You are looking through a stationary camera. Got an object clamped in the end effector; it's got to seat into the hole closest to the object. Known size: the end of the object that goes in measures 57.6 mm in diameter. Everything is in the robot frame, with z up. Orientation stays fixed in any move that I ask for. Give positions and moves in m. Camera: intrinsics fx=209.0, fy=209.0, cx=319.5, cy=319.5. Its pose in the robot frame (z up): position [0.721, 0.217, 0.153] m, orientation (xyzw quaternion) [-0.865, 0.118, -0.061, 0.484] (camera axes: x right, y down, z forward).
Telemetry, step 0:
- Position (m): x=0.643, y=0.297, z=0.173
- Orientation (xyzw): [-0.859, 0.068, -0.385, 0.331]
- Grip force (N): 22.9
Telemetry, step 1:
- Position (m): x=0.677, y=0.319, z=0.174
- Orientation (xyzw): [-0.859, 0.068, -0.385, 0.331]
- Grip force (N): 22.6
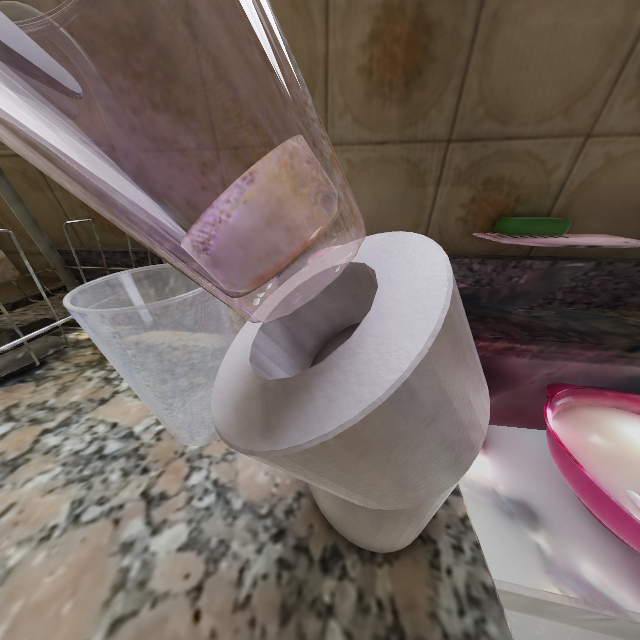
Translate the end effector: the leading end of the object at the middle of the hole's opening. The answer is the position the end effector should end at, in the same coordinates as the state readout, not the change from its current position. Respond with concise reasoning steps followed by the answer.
Now at x=0.677, y=0.319, z=0.174
Move by x=0.000, y=0.000, z=-0.015
x: 0.677 + 0.000 = 0.677
y: 0.319 + 0.000 = 0.319
z: 0.174 - 0.015 = 0.159
Answer: x=0.677, y=0.319, z=0.159
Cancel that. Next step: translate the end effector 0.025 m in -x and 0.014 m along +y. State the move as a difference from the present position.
x=-0.025, y=0.014, z=0.000
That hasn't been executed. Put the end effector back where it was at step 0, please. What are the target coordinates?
x=0.643, y=0.297, z=0.173
